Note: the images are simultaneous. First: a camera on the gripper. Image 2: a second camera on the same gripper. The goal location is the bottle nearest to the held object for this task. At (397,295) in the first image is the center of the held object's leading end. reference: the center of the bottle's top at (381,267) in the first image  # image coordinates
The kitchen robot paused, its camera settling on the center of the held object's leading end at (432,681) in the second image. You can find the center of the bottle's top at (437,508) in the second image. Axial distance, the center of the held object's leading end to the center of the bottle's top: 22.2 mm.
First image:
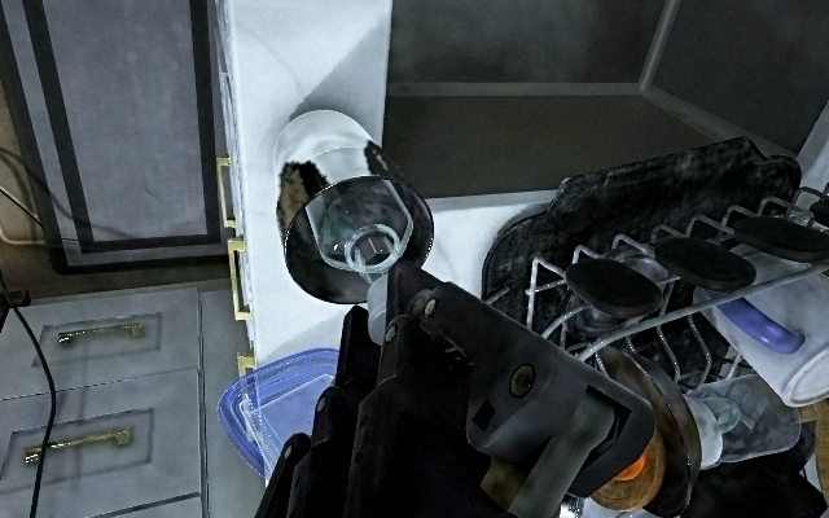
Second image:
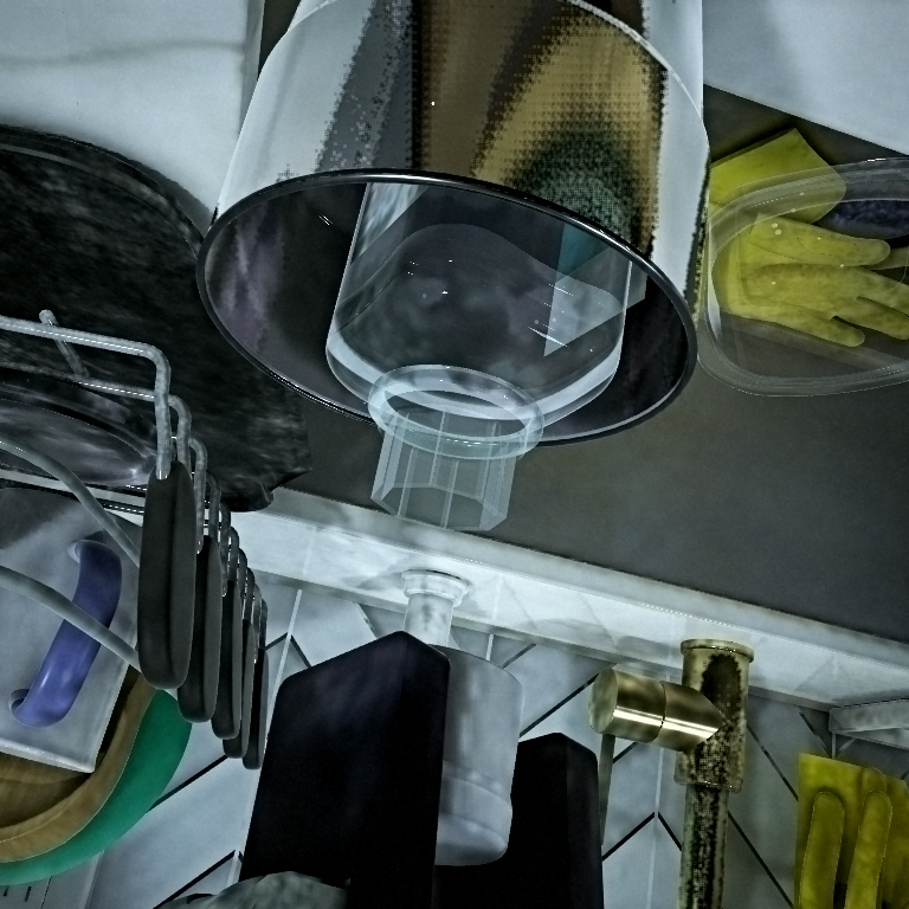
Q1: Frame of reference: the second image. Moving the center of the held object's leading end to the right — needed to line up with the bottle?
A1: No
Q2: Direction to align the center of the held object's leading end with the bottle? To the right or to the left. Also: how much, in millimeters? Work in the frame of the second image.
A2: 3.3 mm left
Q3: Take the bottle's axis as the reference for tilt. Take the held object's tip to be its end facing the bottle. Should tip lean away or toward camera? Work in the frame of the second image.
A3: toward
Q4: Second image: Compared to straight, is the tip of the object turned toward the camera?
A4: No
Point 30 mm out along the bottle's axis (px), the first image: (403,315)
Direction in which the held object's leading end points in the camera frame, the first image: [-0.12, -0.61, 0.78]
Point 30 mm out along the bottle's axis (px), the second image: (393,740)
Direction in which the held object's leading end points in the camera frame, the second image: [0.16, -0.81, 0.57]
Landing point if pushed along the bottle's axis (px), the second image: (462,514)
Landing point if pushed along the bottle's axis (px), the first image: (381,261)
